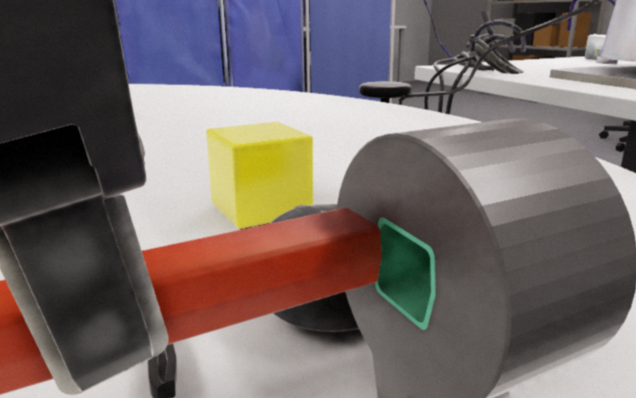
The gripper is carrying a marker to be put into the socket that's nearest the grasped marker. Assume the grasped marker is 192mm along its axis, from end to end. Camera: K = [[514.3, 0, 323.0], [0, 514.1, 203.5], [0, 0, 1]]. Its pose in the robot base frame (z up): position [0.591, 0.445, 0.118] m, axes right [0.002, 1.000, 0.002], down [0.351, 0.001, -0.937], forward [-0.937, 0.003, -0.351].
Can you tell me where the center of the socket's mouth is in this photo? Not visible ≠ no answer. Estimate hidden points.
x=401, y=271
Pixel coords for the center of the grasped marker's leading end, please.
x=361, y=243
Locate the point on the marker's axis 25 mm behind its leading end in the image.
x=281, y=264
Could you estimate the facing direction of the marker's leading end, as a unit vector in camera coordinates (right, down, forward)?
[0.86, -0.17, 0.48]
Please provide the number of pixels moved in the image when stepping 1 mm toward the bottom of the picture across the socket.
3.8
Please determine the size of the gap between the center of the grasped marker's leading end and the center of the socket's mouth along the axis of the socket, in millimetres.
4.9
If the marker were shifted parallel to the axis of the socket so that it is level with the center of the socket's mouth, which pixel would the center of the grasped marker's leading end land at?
x=375, y=240
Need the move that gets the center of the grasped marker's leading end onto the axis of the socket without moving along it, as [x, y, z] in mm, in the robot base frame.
[11.3, 6.0, -4.0]
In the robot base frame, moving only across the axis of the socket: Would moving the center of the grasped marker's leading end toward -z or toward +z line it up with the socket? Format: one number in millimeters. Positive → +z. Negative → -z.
-4.0
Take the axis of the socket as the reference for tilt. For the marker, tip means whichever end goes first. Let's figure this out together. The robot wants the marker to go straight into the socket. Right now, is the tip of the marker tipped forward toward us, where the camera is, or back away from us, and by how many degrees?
Back away from us, 2.4 degrees.
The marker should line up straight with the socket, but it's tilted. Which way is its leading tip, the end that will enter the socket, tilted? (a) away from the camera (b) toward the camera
a
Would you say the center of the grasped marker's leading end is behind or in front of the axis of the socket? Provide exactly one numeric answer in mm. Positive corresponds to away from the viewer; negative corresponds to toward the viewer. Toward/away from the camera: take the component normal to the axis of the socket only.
8.9
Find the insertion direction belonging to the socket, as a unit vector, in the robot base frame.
[-0.47, 0.88, 0.00]
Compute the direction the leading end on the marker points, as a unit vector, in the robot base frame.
[-0.51, 0.86, -0.01]
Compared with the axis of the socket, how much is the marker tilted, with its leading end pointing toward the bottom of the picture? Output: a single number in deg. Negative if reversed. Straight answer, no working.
-1.1
